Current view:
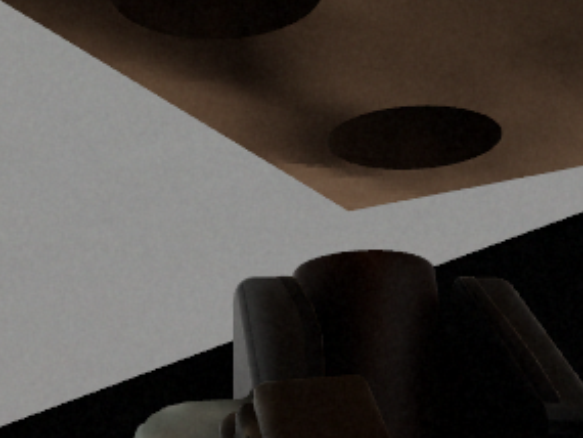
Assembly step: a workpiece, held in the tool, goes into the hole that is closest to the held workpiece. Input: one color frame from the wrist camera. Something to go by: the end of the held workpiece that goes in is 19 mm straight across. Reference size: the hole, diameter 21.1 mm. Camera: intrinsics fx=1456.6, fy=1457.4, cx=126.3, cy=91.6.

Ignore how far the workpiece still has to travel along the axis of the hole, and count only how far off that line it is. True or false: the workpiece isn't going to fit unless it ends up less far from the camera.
True
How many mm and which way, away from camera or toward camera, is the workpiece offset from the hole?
2.1 mm away from the camera.
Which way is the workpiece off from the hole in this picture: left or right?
left
